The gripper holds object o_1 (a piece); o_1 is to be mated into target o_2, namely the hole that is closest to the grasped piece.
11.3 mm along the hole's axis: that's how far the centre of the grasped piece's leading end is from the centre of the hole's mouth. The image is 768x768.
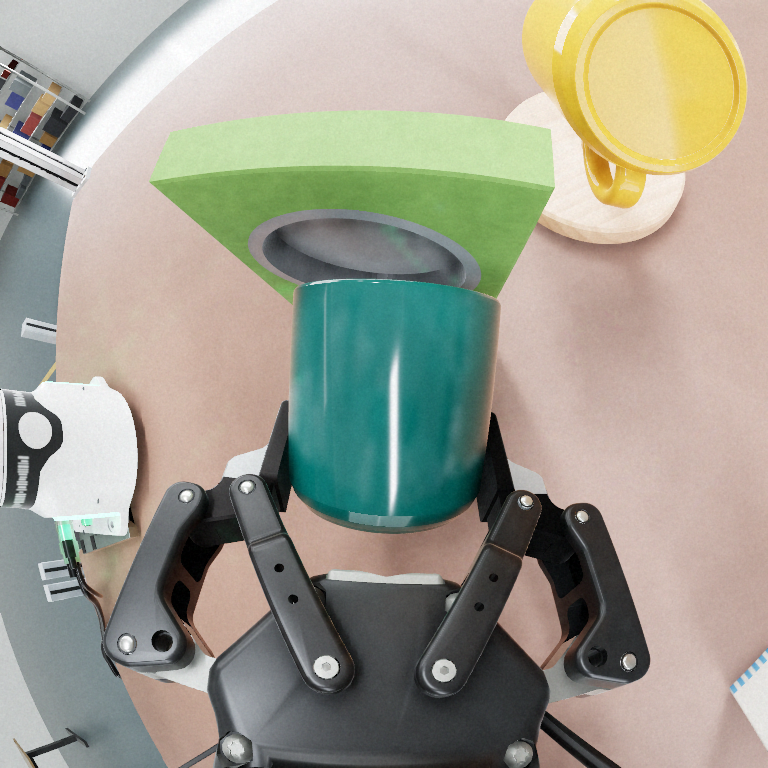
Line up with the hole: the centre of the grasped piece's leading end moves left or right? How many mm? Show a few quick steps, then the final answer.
Leading end at (397, 296), hole at (363, 268)
Gap along the axis ≈ 11.3 mm
Pushed straight in, it lands at (401, 267)
Its miss has a component of 38.1 px right
Scale that way ≈ 2.73 px/mm
Offset = 38.1 / 2.73 = 14.0 mm
Answer: Left, 14.0 mm

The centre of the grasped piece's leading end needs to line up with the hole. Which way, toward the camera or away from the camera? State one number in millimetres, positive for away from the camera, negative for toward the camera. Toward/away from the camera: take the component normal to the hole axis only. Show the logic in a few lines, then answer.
Leading end at (397, 296), hole at (363, 268)
Gap along the axis ≈ 11.3 mm
Pushed straight in, it lands at (401, 267)
Its miss has a component of 6.3 px toward the camera
Scale that way ≈ 0.98 px/mm
Offset = 6.3 / 0.98 = 6.4 mm
Answer: 6.4

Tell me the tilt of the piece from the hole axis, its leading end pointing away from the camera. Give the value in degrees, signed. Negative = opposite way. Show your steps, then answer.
If it were straight, the piece would be seen about 73° from end-on
It's seen about 83° from end-on
Its back end leans 83 - 73 = 10° away from the camera, so its leading end points toward the camera
Answer: -10

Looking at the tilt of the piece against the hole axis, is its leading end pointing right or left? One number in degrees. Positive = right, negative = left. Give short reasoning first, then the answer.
Leading end at (397, 296)
50 mm back along its center line: (387, 436)
If it were straight, that would be at (377, 439)
The difference has a component of 11.4 px right
At about 2.85 px/mm, that's 11.4 / 2.85 = 4.0 mm
Its back end leans asin(4.0 / 50) = 5° that way, so its leading end points left
Answer: -5
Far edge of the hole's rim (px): (362, 297)
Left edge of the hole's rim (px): (264, 256)
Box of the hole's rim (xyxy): [262, 218, 465, 300]
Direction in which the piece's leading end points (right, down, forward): [0.07, -0.99, -0.10]
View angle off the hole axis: 69°
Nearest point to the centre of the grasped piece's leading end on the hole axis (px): (358, 296)
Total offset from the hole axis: 15.4 mm
